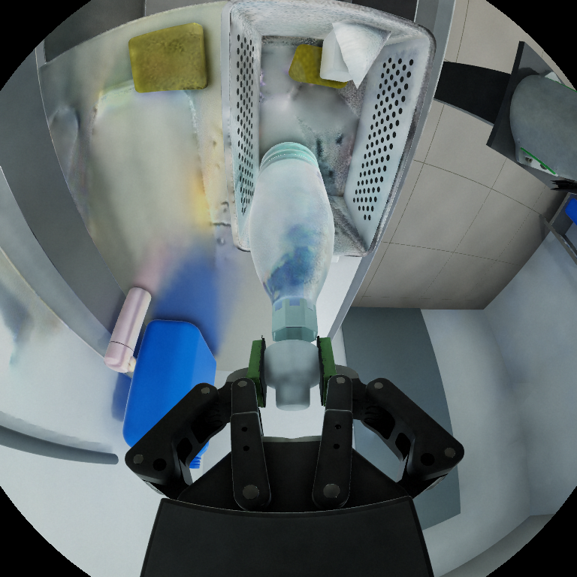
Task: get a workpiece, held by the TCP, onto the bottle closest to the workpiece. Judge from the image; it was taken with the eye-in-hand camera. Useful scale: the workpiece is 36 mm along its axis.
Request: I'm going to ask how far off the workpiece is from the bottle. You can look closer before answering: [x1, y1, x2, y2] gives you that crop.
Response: [200, 280, 360, 440]
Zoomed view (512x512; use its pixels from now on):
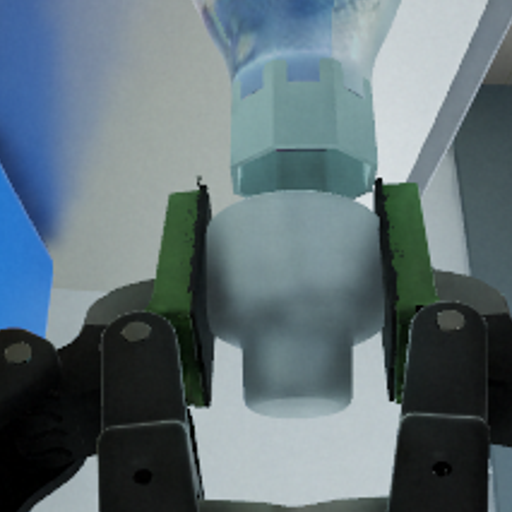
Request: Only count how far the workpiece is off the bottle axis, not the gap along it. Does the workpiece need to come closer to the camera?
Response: Yes.
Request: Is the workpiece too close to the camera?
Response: No.
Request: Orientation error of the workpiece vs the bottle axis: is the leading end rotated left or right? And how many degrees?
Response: 0°
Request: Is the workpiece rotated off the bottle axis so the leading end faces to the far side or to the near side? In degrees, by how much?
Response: 4° to the far side
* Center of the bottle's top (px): (303, 180)
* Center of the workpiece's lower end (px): (294, 230)
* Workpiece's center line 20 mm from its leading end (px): (296, 326)
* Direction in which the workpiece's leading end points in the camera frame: [-0.01, -0.74, 0.67]
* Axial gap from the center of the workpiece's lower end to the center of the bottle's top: 6.4 mm
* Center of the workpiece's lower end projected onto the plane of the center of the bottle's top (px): (294, 201)
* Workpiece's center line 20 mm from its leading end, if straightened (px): (296, 328)
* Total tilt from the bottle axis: 4°
